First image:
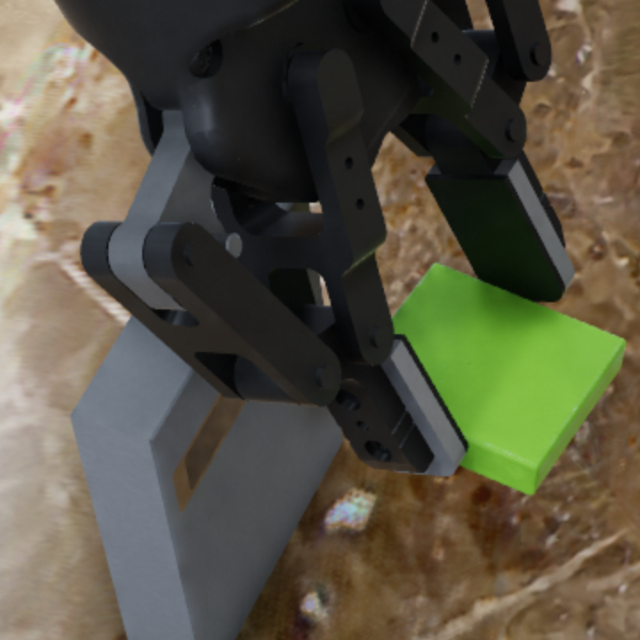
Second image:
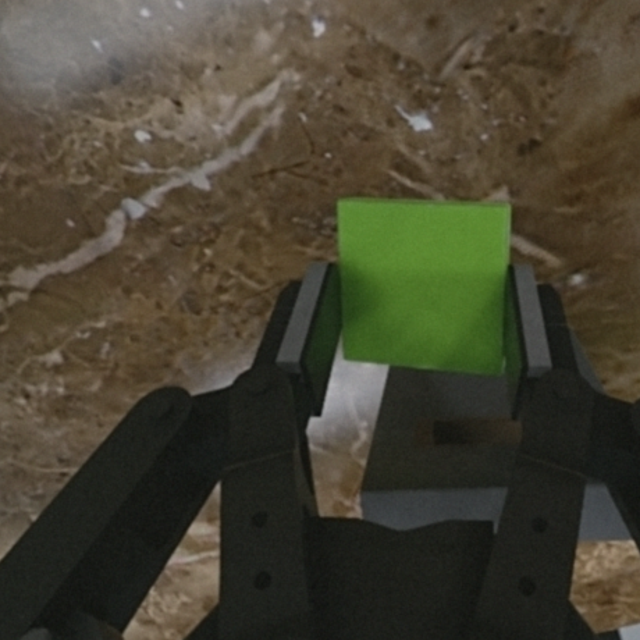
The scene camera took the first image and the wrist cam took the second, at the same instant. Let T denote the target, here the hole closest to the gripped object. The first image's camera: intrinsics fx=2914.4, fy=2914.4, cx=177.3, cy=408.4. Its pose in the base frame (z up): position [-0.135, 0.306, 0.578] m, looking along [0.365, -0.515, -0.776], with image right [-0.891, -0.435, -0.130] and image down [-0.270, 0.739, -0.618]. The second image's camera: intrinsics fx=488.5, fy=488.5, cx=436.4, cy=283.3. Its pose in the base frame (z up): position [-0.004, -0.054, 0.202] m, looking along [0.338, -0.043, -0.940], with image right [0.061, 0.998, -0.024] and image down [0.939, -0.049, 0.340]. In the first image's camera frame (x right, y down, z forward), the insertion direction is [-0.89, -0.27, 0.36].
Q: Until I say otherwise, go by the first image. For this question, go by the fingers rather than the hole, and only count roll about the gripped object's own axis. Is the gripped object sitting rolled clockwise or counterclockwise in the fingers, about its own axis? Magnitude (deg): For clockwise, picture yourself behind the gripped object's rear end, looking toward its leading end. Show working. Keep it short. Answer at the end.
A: Across its leading end, its midline runs from x=335, y=399 to x=432, y=274
Square in the fingers, that would run from x=334, y=412 to x=434, y=261
So it's rolled about 11° clockwise
So: 11 degrees clockwise
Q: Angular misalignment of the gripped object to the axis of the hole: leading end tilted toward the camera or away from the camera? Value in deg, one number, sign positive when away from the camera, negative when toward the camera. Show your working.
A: Leading end at x=385, y=335
30 mm back along its center line: x=505, y=386
If it were straight, that would be at x=509, y=370
The difference has a component of 1.6 px away from the camera
At about 1.2 px/mm, that's 1.6 / 1.2 = 1.3 mm
Its rear end leans asin(1.3 / 30) = 2° that way, so its leading end points toward the camera
So: -2
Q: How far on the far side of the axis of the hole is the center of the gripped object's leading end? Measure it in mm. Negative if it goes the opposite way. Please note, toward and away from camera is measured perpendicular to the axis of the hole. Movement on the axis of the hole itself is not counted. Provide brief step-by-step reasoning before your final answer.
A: The first image: leading end at x=385, y=335, hole at x=236, y=391
The second image: leading end at x=423, y=363, hole at x=511, y=429
Let g be the gap along the axis, d the offset away from the first image's camera, and s the offset downward in the first image
s ≈ -21.4 mm
In the first image it looks 28.6 mm out along the axis: 0.94 g + 0.35 d + 0.01 s = 28.6
In the second image it looks -26.2 mm across the axis (right is positive): -0.67 d + 0.75 s = -26.2
Solving: g = 25.0 mm, d = 15.1 mm
So: 15.1
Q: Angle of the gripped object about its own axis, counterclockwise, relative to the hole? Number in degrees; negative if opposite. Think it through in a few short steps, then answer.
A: Across its leading end, its midline runs from x=335, y=399 to x=432, y=274
Matched to the hole, that would run from x=334, y=412 to x=434, y=261
So it's rolled about 10° clockwise
So: -10
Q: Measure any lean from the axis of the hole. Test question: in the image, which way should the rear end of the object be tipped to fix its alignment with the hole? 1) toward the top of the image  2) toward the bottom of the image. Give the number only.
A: 1
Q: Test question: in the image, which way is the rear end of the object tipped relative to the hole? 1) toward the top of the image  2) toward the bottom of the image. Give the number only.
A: 2
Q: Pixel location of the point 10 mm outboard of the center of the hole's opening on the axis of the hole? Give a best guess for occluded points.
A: x=276, y=403
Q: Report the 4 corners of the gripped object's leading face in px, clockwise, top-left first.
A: x=435, y=259, x=430, y=289, x=333, y=414, x=337, y=383
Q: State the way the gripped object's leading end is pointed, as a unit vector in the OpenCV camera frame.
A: [-0.87, -0.39, 0.32]
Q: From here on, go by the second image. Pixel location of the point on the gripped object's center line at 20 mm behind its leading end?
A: x=423, y=299
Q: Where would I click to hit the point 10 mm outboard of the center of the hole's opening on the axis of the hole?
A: x=511, y=402
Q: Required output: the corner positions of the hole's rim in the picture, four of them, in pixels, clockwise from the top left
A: x=432, y=421, x=587, y=415, x=598, y=438, x=431, y=444
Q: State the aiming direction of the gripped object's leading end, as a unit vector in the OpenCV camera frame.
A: [-0.01, 0.97, 0.24]
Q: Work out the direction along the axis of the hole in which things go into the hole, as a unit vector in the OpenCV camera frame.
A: [0.06, 0.94, 0.34]
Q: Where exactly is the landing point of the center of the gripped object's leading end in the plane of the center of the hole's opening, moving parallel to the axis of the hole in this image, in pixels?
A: x=428, y=432
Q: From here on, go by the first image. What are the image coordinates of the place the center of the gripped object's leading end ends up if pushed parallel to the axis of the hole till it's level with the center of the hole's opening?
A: x=285, y=307
